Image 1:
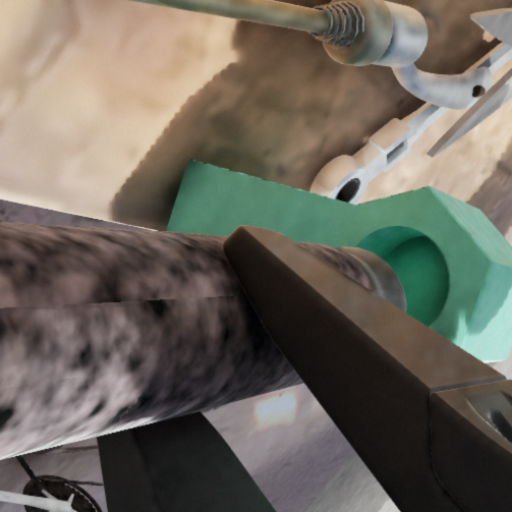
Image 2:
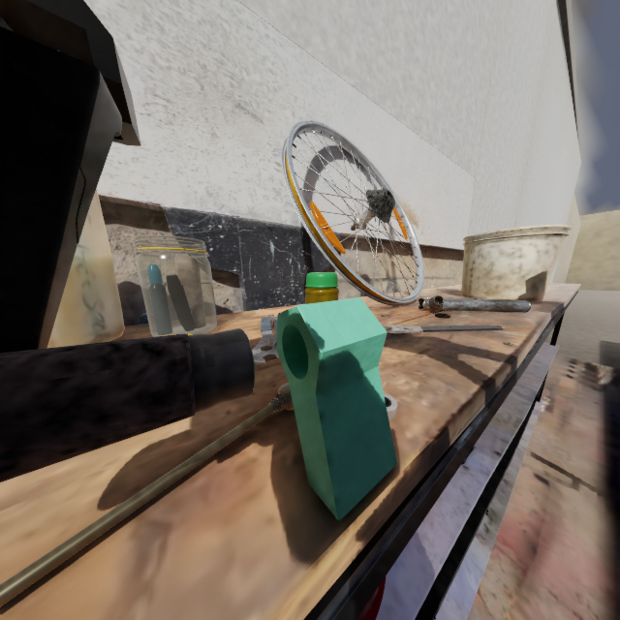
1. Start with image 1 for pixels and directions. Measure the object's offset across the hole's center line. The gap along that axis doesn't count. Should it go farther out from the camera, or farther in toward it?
Farther out from the camera, 1 mm.
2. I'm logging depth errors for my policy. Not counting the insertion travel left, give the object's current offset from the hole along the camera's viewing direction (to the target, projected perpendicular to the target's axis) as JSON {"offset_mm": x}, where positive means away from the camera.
{"offset_mm": -1}
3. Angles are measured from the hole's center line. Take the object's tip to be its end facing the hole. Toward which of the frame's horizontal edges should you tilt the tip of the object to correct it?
Toward the bottom edge
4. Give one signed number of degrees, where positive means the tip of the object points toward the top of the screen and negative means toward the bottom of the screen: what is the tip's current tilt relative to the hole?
4
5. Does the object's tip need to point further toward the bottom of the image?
Yes
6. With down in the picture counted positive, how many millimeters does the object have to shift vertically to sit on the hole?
-6 mm
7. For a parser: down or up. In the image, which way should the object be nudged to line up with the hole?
up
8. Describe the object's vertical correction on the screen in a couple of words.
Move it up
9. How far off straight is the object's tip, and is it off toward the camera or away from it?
2°, away from the camera
